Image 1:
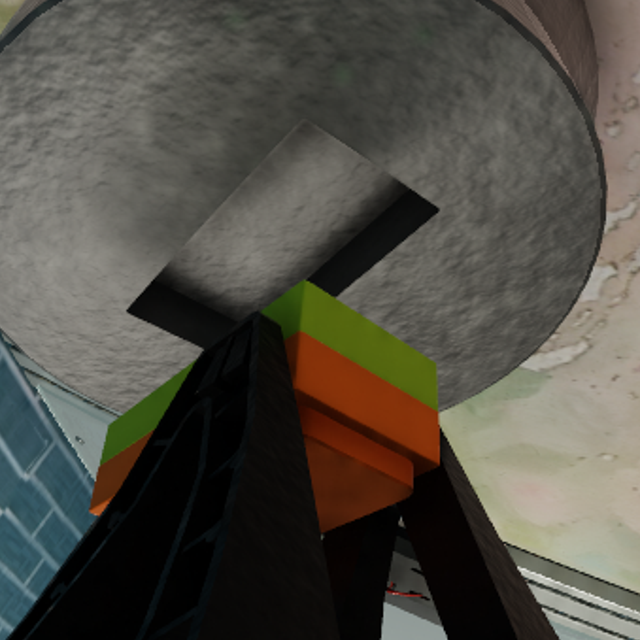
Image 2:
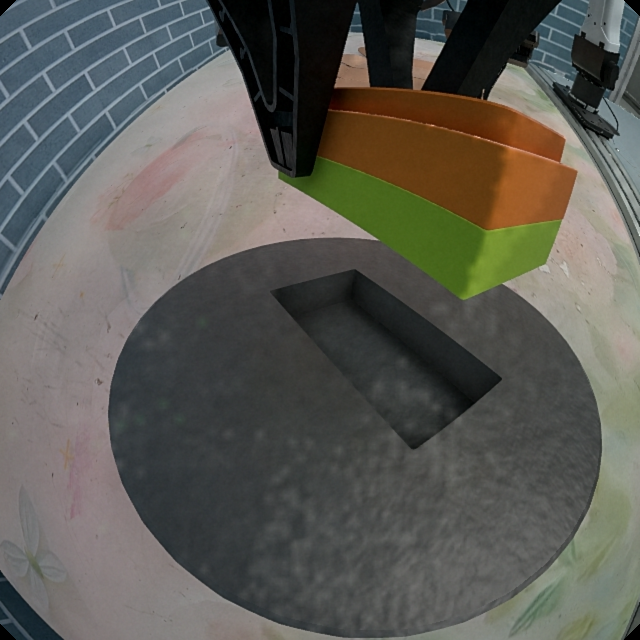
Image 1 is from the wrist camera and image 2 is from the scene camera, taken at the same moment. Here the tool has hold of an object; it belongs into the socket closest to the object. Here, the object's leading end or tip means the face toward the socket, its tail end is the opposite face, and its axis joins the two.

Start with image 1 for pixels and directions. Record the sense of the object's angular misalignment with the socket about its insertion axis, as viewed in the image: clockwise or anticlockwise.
clockwise

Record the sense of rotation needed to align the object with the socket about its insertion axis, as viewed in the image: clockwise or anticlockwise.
anticlockwise

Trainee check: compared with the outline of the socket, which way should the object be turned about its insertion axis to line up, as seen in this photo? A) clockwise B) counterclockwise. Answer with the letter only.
B

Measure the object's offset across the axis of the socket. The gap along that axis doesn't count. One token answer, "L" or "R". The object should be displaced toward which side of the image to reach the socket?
R

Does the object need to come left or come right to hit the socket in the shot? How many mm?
Right, 2 mm

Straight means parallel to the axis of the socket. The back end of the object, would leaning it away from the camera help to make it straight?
No

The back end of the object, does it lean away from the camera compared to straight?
Yes

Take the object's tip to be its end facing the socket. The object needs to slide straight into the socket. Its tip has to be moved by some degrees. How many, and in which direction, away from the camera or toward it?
2 degrees, away from the camera.

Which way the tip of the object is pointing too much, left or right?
It points too much to the right.

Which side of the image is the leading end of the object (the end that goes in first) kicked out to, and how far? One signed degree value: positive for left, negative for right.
-4°
